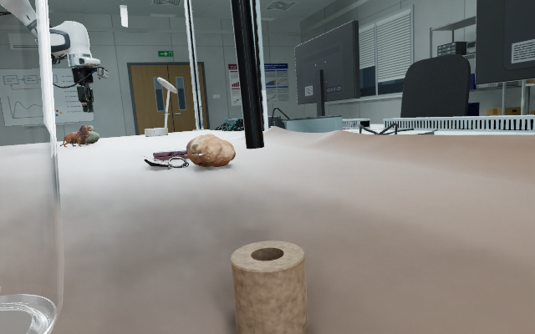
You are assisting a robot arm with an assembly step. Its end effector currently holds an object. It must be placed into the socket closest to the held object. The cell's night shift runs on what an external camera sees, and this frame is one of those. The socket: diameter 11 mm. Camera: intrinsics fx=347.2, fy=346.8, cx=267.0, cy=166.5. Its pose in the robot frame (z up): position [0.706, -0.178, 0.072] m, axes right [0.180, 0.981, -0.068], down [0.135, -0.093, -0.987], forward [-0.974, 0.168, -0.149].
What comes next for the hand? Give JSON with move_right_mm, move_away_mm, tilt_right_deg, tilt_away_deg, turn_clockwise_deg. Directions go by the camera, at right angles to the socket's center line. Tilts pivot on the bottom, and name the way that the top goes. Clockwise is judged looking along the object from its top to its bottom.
{"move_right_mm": 1.4, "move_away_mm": -0.9, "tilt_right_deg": 2, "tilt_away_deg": 1, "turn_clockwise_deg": 0}
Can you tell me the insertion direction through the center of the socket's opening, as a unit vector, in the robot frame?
[0.00, 0.00, -1.00]
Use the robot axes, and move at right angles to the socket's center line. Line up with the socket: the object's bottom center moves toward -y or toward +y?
+y
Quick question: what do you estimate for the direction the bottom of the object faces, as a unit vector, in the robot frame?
[-0.02, 0.03, -1.00]
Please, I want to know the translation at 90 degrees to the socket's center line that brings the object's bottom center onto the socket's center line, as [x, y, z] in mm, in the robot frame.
[1.1, 1.3, 0.0]
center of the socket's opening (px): [267, 254]
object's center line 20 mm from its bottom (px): [248, 83]
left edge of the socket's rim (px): [250, 255]
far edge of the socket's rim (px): [266, 247]
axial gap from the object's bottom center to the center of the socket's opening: 35.5 mm
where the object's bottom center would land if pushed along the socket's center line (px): [263, 253]
